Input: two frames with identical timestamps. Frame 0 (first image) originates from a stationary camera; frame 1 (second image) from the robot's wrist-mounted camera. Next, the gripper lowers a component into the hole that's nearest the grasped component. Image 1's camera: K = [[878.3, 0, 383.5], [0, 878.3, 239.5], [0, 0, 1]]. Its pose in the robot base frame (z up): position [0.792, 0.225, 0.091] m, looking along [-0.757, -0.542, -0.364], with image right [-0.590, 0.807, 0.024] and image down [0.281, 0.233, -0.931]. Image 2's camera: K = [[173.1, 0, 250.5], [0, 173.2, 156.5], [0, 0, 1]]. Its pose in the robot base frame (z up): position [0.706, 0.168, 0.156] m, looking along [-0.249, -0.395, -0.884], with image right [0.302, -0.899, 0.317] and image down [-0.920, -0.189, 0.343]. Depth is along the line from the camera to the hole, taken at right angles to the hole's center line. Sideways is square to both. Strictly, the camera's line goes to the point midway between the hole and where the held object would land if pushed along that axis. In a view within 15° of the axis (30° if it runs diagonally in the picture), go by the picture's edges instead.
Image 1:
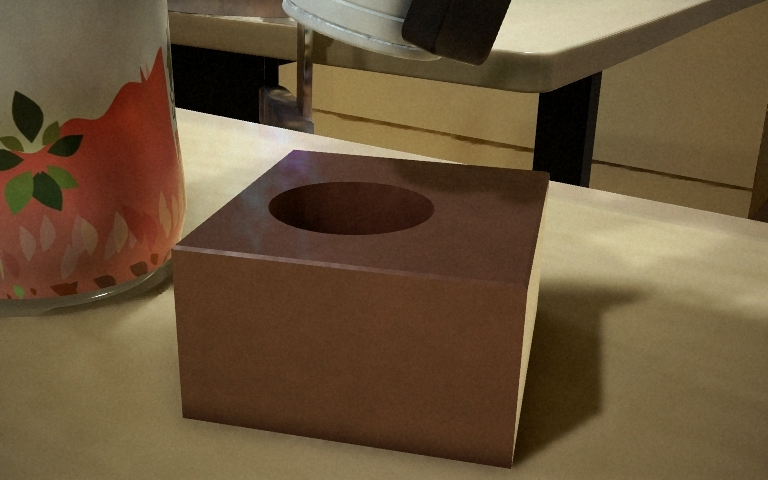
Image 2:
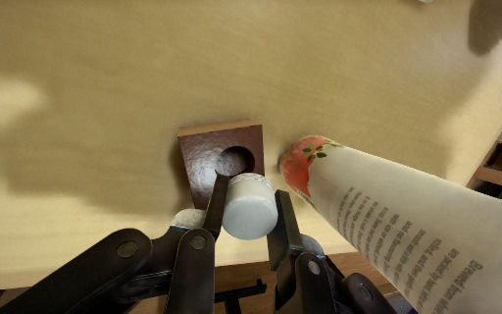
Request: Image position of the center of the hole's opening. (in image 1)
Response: [351, 205]
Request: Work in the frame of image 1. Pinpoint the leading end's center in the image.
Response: [363, 31]
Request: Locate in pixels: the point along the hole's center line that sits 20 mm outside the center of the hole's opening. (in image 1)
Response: [352, 105]
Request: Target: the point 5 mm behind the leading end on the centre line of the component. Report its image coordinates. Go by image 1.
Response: [370, 5]
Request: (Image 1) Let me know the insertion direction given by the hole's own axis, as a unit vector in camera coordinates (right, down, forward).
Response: [-0.02, 0.93, 0.36]
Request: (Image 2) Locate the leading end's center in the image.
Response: [248, 194]
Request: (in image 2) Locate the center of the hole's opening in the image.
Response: [235, 165]
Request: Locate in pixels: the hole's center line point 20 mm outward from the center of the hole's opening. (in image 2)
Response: [242, 176]
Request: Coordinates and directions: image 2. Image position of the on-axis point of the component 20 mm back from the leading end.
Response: [249, 216]
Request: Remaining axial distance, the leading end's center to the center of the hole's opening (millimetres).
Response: 33.0 mm
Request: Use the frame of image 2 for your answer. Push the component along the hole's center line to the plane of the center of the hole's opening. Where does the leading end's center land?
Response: [235, 172]
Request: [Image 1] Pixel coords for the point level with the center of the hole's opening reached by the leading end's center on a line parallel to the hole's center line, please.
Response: [360, 196]
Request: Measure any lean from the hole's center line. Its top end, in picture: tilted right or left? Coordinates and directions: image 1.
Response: right
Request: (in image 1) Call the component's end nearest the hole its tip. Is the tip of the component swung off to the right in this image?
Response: No.
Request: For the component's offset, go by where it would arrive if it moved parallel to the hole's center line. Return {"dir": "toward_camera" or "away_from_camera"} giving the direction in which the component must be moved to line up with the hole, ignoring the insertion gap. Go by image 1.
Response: {"dir": "toward_camera"}
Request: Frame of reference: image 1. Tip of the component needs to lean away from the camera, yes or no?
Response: No
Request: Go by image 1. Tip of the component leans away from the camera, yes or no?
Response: Yes
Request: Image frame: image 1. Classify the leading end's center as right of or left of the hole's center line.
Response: Right
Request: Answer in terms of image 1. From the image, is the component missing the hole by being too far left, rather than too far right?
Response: No
